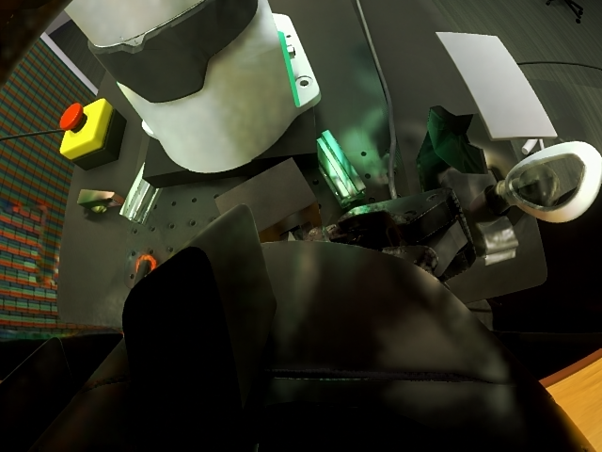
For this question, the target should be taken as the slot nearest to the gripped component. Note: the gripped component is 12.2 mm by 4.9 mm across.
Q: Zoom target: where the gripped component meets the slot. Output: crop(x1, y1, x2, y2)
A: crop(250, 180, 350, 280)
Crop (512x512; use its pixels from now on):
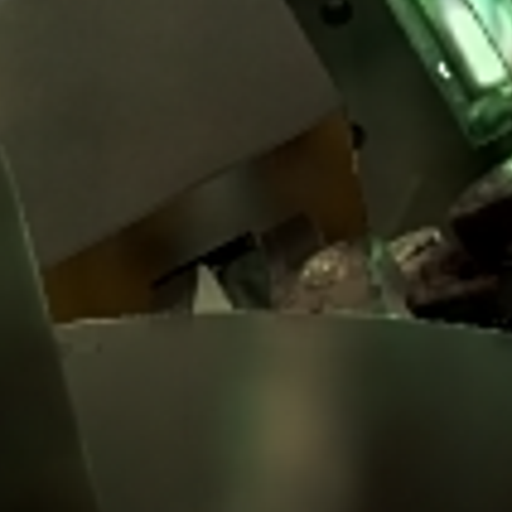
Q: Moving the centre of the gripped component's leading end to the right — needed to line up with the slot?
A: No
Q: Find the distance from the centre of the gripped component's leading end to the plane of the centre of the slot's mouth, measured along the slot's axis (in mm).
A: 2.5
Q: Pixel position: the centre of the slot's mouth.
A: [202, 264]
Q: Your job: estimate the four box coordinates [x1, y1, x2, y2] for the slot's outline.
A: [151, 232, 252, 295]
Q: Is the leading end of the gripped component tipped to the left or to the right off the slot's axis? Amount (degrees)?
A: 0 degrees
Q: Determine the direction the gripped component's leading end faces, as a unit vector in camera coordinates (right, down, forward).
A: [-0.46, -0.85, 0.24]
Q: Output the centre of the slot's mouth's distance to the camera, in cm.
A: 19.3 cm
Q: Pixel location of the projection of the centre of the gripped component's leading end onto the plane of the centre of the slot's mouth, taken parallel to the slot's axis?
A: [234, 238]
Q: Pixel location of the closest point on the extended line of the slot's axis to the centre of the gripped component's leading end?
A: [211, 281]
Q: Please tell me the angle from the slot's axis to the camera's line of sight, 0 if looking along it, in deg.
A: 71
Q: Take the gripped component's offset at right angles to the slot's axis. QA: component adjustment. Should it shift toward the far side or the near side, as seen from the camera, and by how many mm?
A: Far side, 3.1 mm
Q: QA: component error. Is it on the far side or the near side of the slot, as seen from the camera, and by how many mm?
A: Near side, 3.1 mm
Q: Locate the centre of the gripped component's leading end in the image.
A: [243, 255]
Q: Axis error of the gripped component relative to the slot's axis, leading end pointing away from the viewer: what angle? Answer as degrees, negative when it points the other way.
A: -5
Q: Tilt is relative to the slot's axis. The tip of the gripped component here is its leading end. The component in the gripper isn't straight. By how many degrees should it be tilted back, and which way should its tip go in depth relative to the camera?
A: 5°, tip away from the camera
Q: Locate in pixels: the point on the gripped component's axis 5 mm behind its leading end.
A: [262, 289]
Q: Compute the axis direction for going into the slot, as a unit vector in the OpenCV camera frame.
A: [-0.45, -0.83, 0.32]
